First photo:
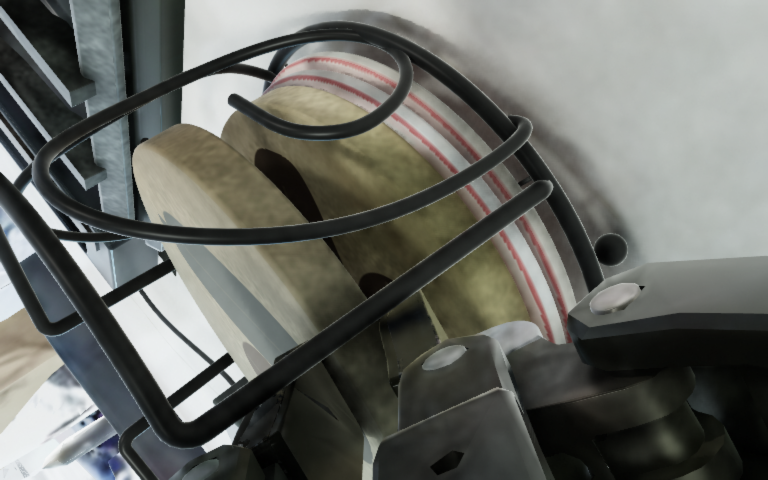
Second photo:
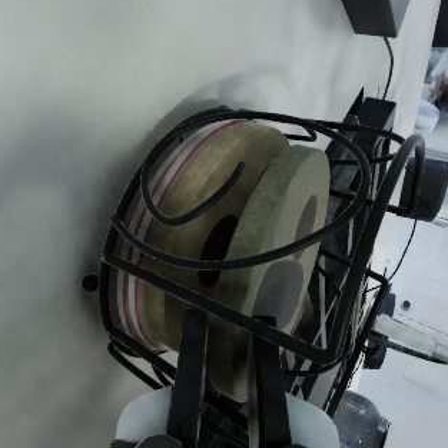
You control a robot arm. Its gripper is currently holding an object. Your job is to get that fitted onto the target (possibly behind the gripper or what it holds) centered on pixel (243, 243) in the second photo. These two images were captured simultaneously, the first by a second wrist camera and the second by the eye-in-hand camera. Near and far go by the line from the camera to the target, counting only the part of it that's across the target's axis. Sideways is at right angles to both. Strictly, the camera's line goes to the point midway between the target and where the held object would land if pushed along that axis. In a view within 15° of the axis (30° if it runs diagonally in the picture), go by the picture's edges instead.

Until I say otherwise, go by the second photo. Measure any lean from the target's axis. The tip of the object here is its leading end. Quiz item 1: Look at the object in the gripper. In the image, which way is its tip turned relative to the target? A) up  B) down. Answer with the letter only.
B
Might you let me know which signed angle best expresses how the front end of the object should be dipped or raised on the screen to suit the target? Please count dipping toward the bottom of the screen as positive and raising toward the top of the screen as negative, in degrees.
-4°
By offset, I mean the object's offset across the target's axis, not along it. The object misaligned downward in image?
Yes
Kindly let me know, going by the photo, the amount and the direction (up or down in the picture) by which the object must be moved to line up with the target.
Up, 4.2 mm
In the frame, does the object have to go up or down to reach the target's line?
It has to go up in the frame.
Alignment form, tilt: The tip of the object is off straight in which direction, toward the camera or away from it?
The tip is off straight by 3° toward the camera.
